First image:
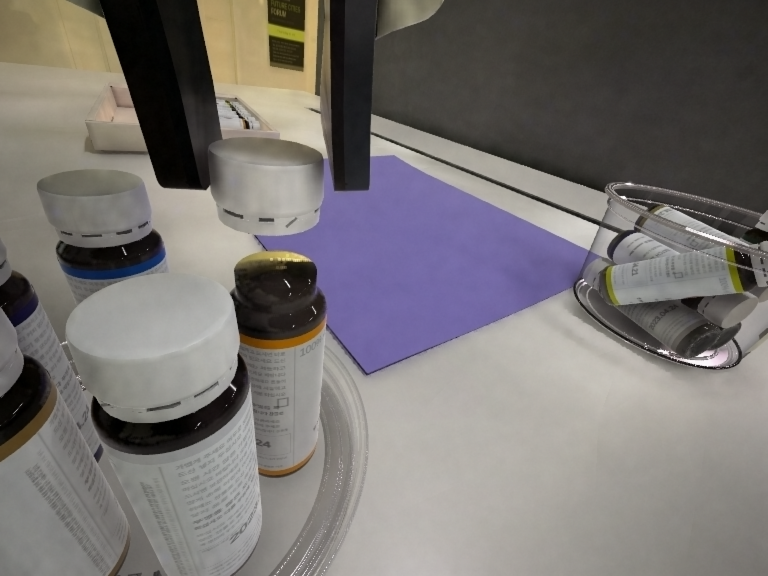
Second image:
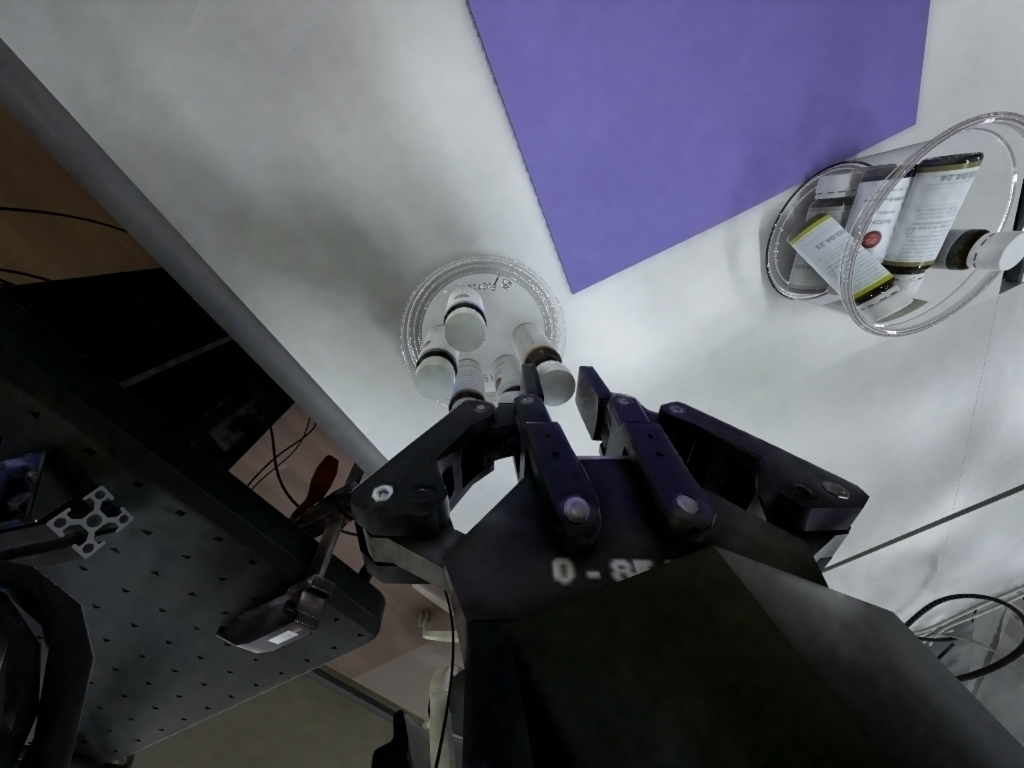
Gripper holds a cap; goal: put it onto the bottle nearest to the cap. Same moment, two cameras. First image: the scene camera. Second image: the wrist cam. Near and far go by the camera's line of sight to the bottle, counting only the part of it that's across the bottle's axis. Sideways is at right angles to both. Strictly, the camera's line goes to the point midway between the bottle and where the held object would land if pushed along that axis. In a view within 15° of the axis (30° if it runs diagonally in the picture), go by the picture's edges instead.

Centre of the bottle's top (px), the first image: (276,269)
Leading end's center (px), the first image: (270,215)
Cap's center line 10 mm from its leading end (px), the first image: (268,167)
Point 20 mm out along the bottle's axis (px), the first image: (274,183)
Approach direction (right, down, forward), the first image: [-0.15, 0.83, 0.54]
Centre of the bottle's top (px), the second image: (546,372)
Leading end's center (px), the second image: (549,377)
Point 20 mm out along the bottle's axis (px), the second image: (555,386)
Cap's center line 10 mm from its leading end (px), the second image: (554,385)
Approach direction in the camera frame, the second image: [-0.13, -0.43, 0.90]
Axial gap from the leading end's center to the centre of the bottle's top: 12.4 mm
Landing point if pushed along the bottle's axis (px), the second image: (544,369)
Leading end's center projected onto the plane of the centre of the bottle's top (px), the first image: (272,264)
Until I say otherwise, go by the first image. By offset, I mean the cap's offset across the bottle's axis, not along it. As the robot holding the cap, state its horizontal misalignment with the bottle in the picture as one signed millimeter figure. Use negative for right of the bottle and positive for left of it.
+1.0 mm
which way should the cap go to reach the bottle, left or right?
right
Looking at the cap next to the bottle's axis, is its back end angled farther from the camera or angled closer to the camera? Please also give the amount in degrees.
0 degrees
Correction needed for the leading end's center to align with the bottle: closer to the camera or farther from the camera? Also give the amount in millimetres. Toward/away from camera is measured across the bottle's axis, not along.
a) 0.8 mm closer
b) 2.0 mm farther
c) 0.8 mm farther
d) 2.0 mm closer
d
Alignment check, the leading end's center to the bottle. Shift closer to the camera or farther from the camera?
Closer
